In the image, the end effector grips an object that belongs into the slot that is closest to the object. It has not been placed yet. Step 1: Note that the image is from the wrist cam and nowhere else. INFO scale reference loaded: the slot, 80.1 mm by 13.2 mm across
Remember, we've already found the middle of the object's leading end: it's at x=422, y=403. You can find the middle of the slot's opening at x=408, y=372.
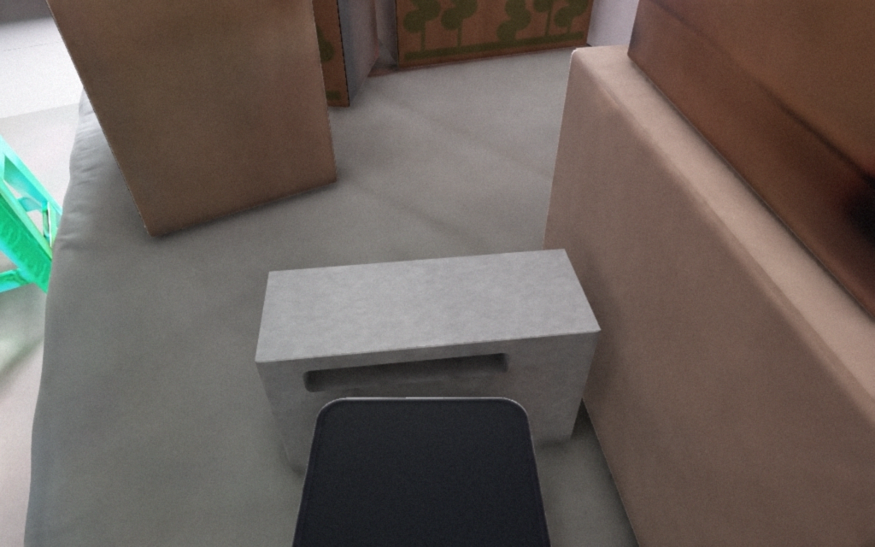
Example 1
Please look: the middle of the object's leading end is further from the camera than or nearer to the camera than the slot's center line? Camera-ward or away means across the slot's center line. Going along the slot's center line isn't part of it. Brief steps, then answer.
Leading end at x=422, y=403, slot at x=408, y=372
Gap along the axis ≈ 12.3 mm
Pushed straight in, it lands at x=419, y=377
Its miss has a component of 6.7 px further from the camera
Scale that way ≈ 1.6 px/mm
Offset = 6.7 / 1.6 = 4.2 mm
Answer: Further
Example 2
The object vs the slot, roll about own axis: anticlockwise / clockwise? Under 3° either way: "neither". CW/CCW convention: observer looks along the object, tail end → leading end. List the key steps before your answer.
Across its leading end, its midline runs from x=333, y=404 to x=512, y=403
Matched to the slot, that would run from x=333, y=405 to x=512, y=402
So it's rolled about 1° clockwise
Answer: neither
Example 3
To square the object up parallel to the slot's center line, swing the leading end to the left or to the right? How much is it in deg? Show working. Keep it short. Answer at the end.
Leading end at x=422, y=403
30 mm back along its center line: x=422, y=474
If it were straight, that would be at x=431, y=477
The difference has a component of 8.7 px to the left
At about 2.97 px/mm, that's 8.7 / 2.97 = 2.9 mm
Its tail end leans asin(2.9 / 30) = 6° that way, so its leading end points to the right
Answer: Left, 6°
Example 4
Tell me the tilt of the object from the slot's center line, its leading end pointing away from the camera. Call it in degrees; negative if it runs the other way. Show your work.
If it were straight, the object would be seen about 55° from end-on
It's seen about 50° from end-on
Its tail end leans 55 - 50 = 5° nearer to the camera, so its leading end points further from the camera
Answer: 5
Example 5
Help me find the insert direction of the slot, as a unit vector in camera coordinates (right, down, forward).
[-0.12, -0.66, 0.74]
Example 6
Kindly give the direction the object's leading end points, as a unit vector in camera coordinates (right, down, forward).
[-0.02, -0.61, 0.80]
